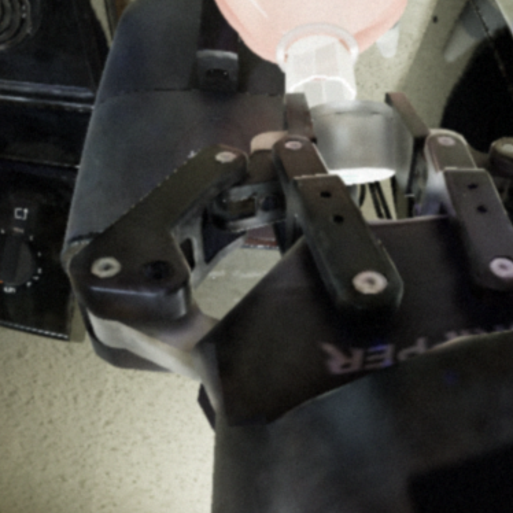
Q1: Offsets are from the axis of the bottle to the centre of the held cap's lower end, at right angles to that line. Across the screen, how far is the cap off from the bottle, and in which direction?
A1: 9 mm to the right
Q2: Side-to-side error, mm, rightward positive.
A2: 9 mm
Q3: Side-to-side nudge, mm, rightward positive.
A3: -9 mm
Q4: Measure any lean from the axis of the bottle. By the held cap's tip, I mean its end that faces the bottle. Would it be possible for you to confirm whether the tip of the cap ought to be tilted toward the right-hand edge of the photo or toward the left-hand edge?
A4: It ought to be tilted toward the left-hand edge.
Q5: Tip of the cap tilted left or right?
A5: Right
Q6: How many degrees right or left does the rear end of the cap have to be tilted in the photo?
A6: 3° right.
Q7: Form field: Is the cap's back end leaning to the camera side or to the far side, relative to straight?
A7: The back end leans 20° to the far side.
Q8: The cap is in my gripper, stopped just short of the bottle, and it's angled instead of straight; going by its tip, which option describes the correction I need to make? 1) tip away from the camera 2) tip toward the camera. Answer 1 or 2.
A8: 1
